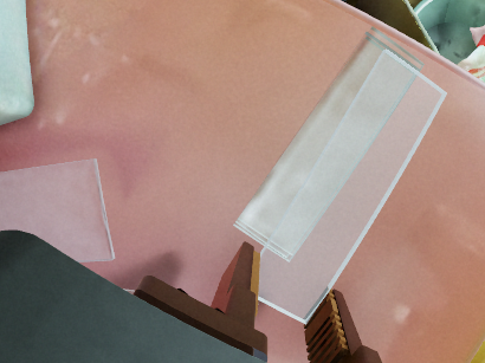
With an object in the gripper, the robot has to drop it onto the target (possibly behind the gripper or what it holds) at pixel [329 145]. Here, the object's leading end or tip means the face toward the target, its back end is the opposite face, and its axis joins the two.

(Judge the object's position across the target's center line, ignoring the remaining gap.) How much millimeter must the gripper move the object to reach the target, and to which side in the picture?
4 mm to the left
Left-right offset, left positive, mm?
-4 mm
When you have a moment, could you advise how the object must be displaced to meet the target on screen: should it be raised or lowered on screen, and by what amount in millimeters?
Raised, 15 mm
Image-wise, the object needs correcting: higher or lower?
Higher
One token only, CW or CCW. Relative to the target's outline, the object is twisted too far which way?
CCW
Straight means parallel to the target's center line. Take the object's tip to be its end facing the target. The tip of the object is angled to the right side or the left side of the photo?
It is angled to the left side.
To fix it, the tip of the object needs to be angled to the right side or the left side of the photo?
It needs to be angled to the right side.
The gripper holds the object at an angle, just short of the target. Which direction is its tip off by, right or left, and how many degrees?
Left, 6.2 degrees
